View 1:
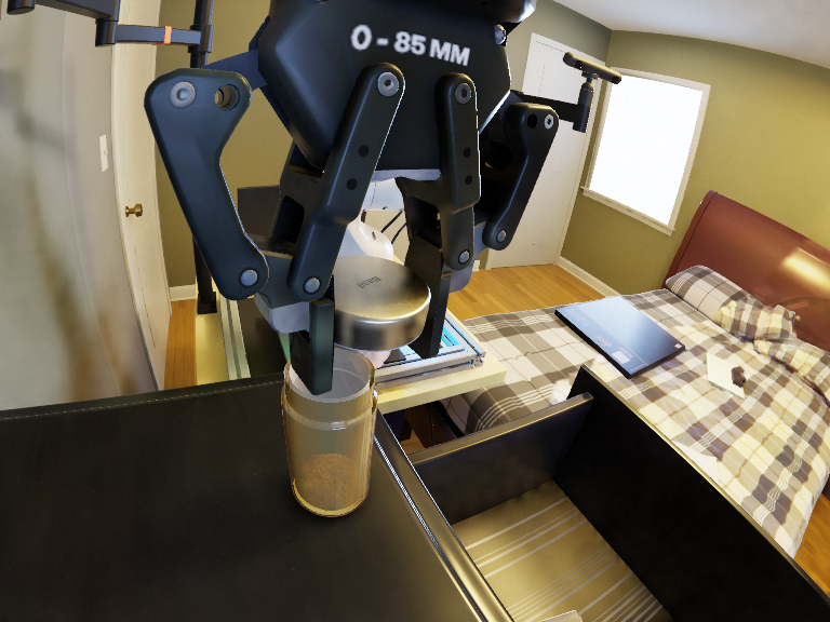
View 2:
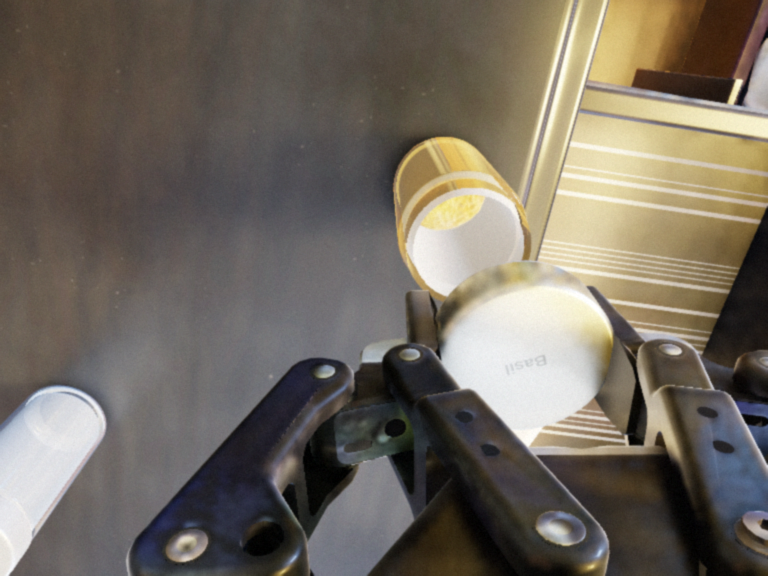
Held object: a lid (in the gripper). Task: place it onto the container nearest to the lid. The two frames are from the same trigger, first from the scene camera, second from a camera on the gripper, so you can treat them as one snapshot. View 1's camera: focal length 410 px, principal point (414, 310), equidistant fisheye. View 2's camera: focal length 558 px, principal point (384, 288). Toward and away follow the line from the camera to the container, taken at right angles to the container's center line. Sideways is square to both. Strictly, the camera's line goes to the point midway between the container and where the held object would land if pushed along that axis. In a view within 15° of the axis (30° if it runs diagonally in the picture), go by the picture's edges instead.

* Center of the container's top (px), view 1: (329, 391)
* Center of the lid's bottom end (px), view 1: (365, 313)
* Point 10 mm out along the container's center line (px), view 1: (329, 373)
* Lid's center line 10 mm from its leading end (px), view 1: (368, 290)
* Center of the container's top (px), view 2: (463, 237)
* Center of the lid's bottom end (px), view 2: (514, 334)
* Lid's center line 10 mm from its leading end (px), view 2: (522, 356)
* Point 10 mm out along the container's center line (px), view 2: (468, 247)
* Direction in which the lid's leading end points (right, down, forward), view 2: [-0.01, -0.48, 0.88]
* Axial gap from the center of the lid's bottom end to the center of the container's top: 44.9 mm
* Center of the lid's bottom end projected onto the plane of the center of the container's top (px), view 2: (485, 271)
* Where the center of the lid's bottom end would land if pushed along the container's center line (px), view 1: (358, 402)
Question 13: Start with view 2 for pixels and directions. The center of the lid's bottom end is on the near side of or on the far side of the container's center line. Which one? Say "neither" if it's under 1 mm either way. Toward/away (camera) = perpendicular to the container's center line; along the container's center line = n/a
Far side
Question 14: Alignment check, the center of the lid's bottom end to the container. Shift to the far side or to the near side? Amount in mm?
Near side, 14.3 mm
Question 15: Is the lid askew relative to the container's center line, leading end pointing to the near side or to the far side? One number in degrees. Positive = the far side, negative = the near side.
-4
